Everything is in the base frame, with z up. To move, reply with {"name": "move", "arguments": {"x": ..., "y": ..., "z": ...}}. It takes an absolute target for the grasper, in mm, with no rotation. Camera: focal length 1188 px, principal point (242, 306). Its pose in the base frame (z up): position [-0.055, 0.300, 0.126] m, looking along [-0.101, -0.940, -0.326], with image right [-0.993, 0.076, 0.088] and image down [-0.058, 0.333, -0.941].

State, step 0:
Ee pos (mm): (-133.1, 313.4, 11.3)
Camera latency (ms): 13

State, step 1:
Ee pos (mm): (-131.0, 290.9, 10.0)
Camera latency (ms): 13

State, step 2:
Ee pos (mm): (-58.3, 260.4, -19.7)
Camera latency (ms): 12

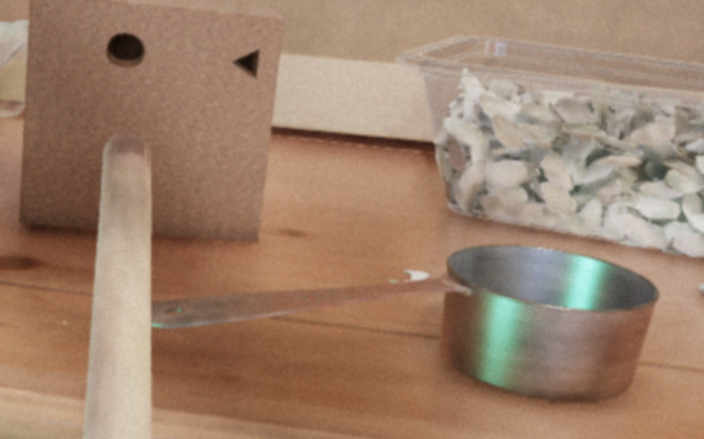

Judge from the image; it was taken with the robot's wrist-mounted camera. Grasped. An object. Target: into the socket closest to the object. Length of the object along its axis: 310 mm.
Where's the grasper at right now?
(-58.3, 260.4, -19.7)
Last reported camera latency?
12 ms
